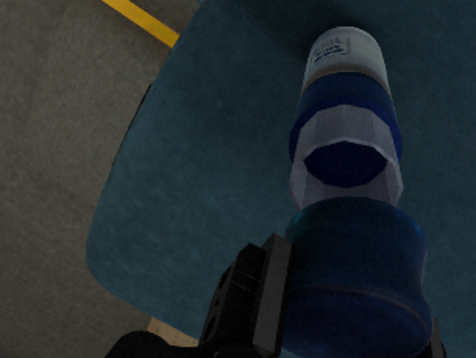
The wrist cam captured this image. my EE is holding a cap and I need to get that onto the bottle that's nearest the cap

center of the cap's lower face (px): (355, 248)
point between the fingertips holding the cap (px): (342, 305)
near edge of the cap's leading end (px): (353, 195)

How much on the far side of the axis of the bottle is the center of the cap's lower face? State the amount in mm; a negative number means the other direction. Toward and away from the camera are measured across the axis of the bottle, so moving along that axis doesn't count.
+11.5

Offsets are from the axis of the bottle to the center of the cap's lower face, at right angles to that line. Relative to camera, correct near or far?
Near
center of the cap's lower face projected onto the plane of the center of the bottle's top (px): (354, 215)

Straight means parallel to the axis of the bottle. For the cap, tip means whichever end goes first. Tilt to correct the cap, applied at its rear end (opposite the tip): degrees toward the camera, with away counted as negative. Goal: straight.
7.6°

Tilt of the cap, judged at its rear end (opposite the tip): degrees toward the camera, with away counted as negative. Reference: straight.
-7.6°

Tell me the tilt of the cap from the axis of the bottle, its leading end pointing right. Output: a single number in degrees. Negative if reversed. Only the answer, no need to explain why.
+6.0

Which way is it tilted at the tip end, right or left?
right
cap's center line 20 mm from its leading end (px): (349, 300)
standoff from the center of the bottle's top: 17.9 mm
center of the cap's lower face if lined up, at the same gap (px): (345, 221)
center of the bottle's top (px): (345, 189)
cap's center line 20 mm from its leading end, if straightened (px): (356, 294)
